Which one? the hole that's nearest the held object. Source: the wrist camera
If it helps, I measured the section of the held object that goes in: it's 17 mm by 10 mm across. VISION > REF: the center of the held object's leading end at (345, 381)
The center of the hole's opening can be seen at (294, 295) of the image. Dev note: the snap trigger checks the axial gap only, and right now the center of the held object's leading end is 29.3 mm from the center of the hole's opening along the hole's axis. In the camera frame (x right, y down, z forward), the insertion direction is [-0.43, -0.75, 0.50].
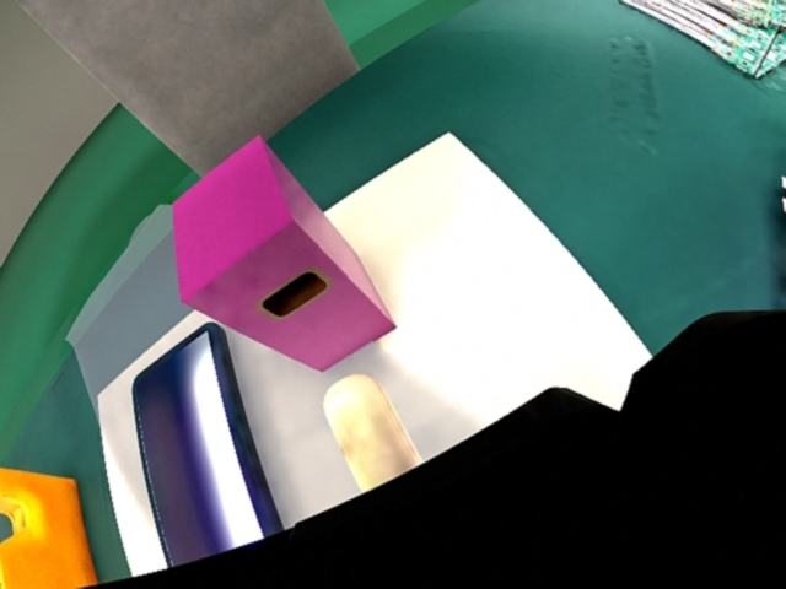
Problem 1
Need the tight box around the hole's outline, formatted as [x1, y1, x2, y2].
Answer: [258, 268, 330, 318]
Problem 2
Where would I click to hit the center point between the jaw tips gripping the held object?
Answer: (407, 502)
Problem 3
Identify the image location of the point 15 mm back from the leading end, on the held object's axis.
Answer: (368, 428)
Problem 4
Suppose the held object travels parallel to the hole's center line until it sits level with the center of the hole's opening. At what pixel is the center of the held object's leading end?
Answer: (311, 301)
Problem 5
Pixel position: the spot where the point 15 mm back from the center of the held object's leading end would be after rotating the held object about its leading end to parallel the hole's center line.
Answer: (367, 429)
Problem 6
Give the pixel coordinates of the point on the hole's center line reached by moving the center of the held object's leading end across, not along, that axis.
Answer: (328, 379)
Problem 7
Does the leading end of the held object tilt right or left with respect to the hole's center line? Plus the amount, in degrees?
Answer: 1° left
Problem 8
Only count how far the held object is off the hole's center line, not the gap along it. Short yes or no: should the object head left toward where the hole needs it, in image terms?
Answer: Yes
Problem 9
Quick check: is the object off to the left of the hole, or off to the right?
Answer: It's off to the right.
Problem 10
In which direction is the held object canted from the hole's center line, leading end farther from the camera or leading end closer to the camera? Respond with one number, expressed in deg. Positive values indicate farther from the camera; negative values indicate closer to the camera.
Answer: 0
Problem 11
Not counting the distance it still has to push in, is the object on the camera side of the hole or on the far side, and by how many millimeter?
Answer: On the far side, 6 mm.
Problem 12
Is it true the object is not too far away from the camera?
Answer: No
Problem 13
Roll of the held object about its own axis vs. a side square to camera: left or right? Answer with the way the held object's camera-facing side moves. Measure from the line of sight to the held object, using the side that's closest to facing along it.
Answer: left
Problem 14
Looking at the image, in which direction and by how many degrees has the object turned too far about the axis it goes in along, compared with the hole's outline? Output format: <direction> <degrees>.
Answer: clockwise 5
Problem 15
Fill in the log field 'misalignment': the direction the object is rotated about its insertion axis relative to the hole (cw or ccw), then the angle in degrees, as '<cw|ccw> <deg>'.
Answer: cw 5
